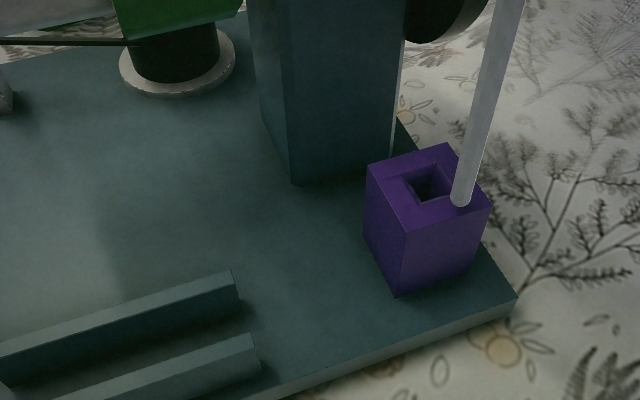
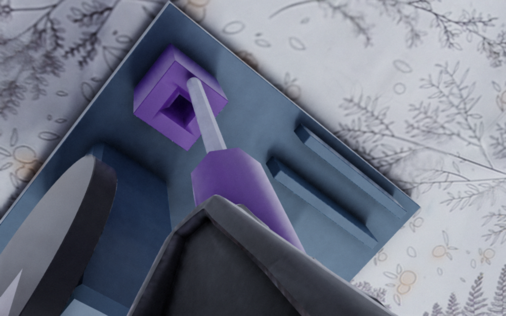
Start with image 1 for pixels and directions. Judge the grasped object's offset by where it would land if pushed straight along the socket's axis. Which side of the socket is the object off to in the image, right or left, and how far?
Right, 9.1 mm
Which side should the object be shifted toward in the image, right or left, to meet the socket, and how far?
Left, 9.1 mm
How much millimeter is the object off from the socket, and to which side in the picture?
9.1 mm to the right
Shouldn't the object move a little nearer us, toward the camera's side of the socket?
No
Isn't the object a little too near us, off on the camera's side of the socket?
Yes
